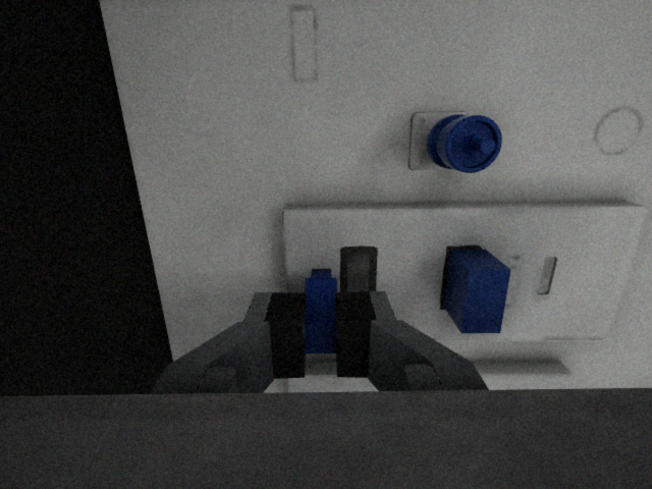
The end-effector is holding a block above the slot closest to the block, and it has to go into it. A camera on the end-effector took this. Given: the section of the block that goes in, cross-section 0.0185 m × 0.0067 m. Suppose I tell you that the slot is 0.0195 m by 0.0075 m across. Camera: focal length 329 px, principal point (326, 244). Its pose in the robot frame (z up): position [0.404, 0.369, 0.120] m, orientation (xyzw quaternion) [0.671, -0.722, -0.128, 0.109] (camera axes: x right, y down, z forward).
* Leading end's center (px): (321, 292)
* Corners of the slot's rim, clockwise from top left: (347, 253), (370, 253), (368, 304), (347, 304)
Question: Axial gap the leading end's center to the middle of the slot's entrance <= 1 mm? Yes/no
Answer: Yes
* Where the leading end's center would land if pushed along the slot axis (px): (321, 292)
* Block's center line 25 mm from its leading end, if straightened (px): (318, 335)
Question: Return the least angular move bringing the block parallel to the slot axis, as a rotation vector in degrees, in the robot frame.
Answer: [-1, 1, 0]
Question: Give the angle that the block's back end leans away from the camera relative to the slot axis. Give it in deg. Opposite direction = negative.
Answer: +1
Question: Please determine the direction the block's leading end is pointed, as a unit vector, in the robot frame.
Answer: [0.02, 0.02, -1.00]
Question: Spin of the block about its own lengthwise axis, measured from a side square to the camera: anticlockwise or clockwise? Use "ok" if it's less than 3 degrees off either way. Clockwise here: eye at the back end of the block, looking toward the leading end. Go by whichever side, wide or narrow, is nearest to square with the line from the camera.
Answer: ok
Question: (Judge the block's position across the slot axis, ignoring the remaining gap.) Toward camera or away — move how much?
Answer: 4 mm toward the camera.
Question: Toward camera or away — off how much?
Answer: 4 mm away from the camera.
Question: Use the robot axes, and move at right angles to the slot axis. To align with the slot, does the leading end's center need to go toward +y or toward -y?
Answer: -y
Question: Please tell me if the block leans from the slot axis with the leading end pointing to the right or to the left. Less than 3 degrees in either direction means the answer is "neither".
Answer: neither
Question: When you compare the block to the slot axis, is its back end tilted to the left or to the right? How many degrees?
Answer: Right, 1 degree
